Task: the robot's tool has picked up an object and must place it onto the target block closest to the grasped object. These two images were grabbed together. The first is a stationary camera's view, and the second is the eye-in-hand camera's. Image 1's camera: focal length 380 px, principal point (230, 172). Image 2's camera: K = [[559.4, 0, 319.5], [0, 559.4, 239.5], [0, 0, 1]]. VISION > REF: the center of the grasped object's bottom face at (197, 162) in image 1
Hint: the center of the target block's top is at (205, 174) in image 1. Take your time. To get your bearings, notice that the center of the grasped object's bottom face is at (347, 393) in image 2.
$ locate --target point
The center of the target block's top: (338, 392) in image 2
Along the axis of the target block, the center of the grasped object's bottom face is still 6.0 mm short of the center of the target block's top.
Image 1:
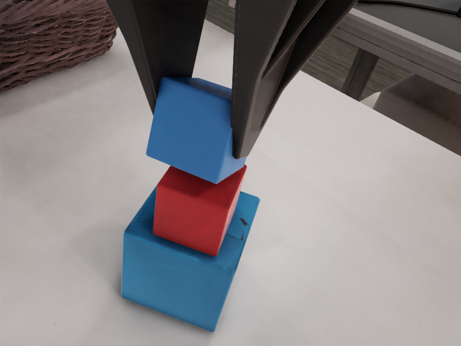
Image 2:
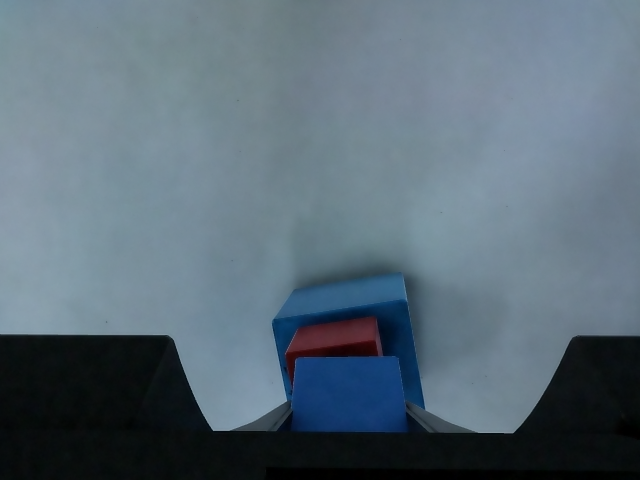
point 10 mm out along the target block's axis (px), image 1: (209, 154)
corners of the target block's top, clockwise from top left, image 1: (185, 143), (248, 164), (228, 210), (155, 184)
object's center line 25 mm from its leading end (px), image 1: (213, 98)
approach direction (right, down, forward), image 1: [-0.20, 0.75, 0.63]
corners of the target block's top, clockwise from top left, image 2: (283, 353), (375, 339), (392, 432), (302, 443)
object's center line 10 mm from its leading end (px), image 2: (347, 419)
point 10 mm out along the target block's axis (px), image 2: (335, 406)
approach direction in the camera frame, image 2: [0.11, -0.14, 0.98]
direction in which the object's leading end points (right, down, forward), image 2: [0.03, -0.47, 0.88]
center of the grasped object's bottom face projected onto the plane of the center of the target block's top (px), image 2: (348, 386)
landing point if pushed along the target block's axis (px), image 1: (195, 173)
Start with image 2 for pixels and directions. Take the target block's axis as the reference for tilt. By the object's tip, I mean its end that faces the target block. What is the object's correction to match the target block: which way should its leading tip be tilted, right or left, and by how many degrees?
Right, 7 degrees
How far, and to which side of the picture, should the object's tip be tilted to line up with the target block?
7° to the right
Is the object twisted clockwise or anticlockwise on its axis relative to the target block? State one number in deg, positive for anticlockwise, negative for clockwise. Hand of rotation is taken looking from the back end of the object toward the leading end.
-10
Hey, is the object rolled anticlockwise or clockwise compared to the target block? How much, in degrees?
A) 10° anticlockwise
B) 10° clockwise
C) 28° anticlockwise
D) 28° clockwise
B
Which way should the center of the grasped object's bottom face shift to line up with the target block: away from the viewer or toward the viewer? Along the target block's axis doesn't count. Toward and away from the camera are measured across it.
away
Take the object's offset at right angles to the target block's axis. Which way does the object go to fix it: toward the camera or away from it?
Away from the camera, 2.8 mm.
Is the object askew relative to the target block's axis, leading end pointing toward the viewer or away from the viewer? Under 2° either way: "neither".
toward
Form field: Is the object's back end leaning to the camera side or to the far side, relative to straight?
The back end leans 19° to the far side.
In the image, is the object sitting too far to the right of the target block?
Yes
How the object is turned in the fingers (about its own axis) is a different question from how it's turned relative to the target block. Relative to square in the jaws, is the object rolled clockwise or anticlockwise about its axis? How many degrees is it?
anticlockwise, 1°
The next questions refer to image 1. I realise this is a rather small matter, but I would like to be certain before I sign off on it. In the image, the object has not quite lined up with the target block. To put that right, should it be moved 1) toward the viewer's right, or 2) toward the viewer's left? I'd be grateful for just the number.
1
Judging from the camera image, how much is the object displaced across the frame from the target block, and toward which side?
3.8 mm toward the left
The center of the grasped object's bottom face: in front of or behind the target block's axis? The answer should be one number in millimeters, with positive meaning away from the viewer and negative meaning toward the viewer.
-0.9
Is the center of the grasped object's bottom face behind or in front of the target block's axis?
in front
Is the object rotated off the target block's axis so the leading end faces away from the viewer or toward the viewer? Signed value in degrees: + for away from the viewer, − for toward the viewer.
-20
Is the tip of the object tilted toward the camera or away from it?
toward
